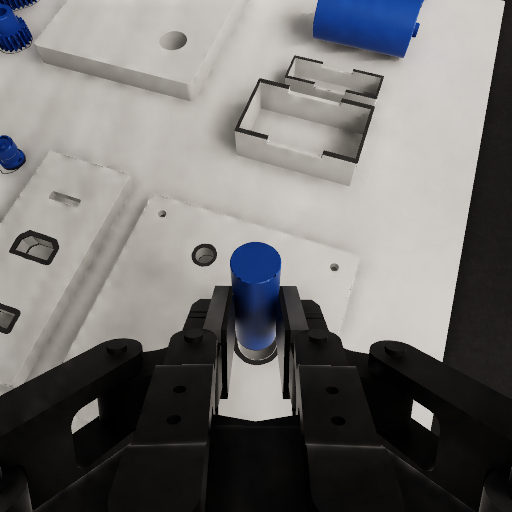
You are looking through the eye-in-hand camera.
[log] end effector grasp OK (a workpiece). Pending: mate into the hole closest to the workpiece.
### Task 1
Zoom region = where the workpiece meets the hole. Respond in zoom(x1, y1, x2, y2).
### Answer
zoom(170, 210, 360, 400)
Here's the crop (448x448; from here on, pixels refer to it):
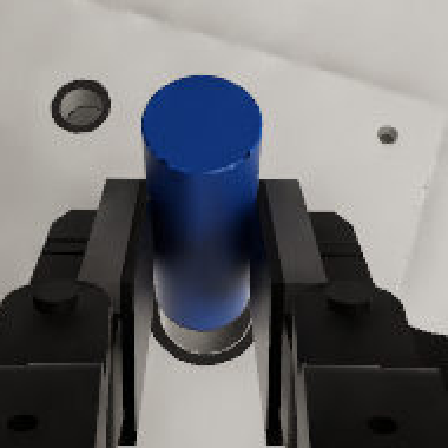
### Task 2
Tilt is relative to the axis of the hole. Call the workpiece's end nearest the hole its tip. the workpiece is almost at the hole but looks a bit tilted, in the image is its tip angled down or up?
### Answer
its tip is angled down.
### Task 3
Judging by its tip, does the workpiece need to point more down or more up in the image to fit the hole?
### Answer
up
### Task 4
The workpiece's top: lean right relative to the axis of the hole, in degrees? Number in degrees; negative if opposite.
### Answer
1
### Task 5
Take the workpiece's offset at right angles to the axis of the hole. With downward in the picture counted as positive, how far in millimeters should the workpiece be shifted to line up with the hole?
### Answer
-2 mm
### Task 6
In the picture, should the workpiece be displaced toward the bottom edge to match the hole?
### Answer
No
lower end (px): (202, 288)
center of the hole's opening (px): (206, 308)
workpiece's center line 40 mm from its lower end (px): (202, 159)
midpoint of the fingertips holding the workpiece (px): (202, 258)
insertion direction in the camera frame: [0.01, 0.43, 0.90]
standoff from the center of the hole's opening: 21 mm
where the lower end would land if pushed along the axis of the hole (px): (204, 320)
